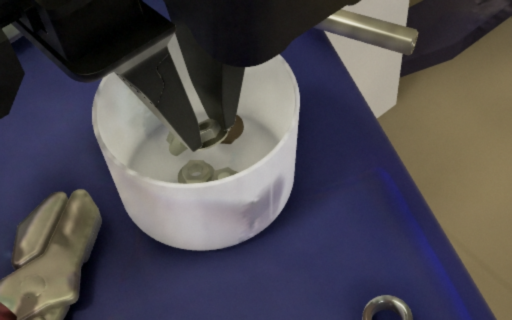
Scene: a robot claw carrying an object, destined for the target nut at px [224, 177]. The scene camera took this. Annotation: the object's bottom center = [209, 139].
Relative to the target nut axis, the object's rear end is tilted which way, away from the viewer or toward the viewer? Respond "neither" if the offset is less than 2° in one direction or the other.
Away
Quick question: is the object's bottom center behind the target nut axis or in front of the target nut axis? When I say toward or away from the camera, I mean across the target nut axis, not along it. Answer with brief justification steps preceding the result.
Bottom at [209, 139], target nut at [224, 177]
Gap along the axis ≈ 18.6 mm
Pushed straight on, it lands at [214, 169]
Its miss has a component of 9.5 px away from the viewer
Scale that way ≈ 2.3 px/mm
Offset = 9.5 / 2.3 = 4.1 mm
Answer: Behind
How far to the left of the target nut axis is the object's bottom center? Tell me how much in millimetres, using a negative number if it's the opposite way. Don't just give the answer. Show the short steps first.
Bottom at [209, 139], target nut at [224, 177]
Gap along the axis ≈ 18.6 mm
Pushed straight on, it lands at [214, 169]
Its miss has a component of 9.0 px to the left
Scale that way ≈ 2.8 px/mm
Offset = 9.0 / 2.8 = 3.2 mm
Answer: 3.2
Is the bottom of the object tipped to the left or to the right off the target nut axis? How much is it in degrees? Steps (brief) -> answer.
Bottom at [209, 139]
10 mm back along its center line: [197, 114]
If it were straight, that would be at [206, 121]
The difference has a component of 8.2 px to the left
At about 3.0 px/mm, that's 8.2 / 3.0 = 2.7 mm
Its rear end leans asin(2.7 / 10) = 16° that way, so its bottom points to the right
Answer: 16° right
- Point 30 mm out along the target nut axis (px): [217, 126]
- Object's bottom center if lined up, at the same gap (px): [220, 147]
